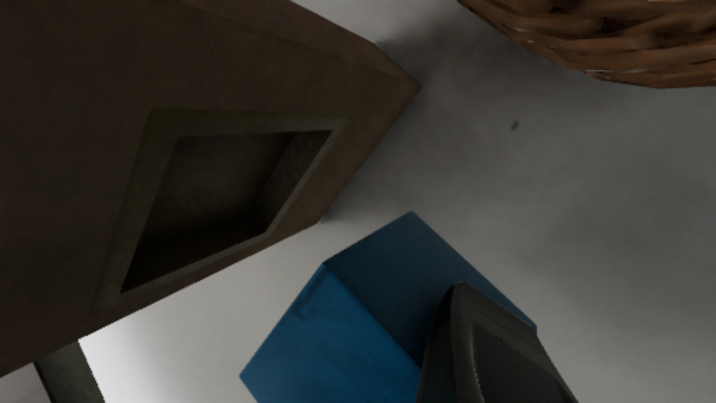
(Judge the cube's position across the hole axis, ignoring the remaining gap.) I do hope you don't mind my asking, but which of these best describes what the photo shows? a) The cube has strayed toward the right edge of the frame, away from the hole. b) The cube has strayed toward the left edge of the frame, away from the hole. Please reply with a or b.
a

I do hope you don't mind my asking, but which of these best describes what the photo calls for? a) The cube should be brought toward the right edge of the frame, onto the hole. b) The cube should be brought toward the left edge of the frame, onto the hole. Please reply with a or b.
b

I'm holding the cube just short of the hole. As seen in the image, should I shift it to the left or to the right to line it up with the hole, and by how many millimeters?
To the left, 4.9 mm

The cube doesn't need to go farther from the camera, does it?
No, it doesn't.

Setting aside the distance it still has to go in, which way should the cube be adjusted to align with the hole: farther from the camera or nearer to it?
Nearer

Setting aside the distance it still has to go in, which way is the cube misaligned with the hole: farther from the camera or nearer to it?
Farther

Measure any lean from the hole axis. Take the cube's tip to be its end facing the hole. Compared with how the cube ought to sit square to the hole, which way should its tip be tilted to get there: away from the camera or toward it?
Toward it
